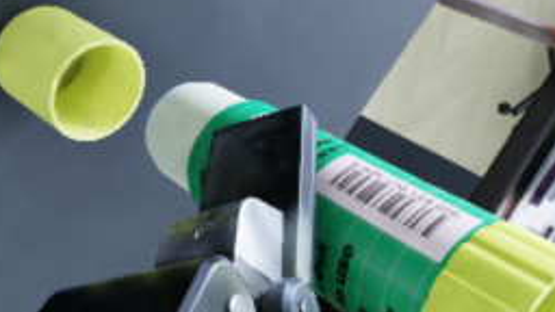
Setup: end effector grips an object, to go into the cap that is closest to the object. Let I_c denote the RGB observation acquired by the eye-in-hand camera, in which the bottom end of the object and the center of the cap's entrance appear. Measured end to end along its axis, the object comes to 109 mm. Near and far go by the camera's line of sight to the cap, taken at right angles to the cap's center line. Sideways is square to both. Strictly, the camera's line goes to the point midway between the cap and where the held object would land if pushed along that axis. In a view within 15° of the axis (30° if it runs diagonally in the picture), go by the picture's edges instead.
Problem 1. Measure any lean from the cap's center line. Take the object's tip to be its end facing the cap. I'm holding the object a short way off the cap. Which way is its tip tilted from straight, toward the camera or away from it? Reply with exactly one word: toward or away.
away
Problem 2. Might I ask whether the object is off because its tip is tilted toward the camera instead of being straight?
No
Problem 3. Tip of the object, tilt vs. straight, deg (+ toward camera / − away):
-12.7°
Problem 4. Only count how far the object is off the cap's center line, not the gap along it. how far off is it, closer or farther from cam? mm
farther, 5.4 mm
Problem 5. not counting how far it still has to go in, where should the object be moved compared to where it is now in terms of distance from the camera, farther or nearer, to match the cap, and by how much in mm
nearer, 5.4 mm
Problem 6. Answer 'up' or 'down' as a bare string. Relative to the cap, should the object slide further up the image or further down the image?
down
